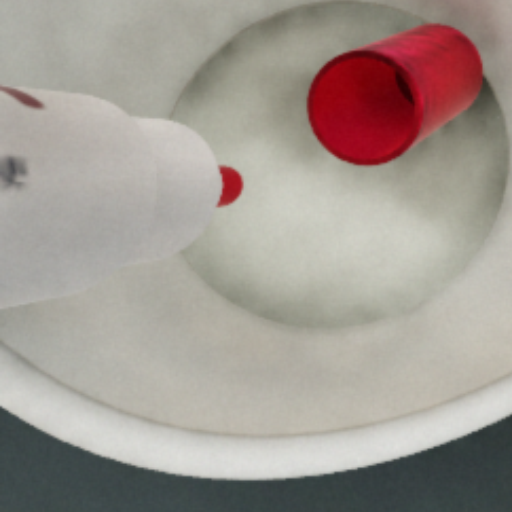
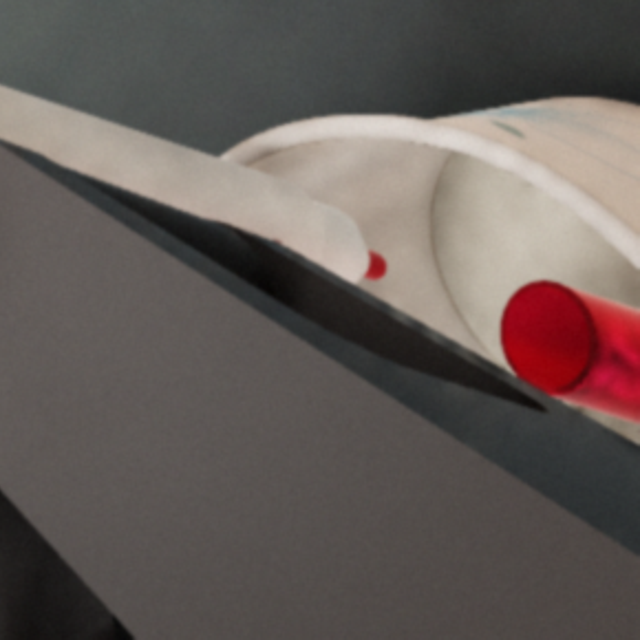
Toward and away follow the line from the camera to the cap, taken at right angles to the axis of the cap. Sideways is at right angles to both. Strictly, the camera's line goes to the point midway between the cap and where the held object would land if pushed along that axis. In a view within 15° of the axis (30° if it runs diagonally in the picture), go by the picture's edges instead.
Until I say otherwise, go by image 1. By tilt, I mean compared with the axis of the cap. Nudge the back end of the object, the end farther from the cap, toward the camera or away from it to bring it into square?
Away from it
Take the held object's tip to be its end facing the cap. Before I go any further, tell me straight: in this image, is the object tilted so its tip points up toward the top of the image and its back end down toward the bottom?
No
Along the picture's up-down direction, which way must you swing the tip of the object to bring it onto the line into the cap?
Upward
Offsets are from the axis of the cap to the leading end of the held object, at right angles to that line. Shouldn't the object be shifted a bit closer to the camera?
Yes
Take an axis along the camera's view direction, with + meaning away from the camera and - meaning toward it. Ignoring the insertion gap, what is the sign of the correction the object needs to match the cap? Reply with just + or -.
-
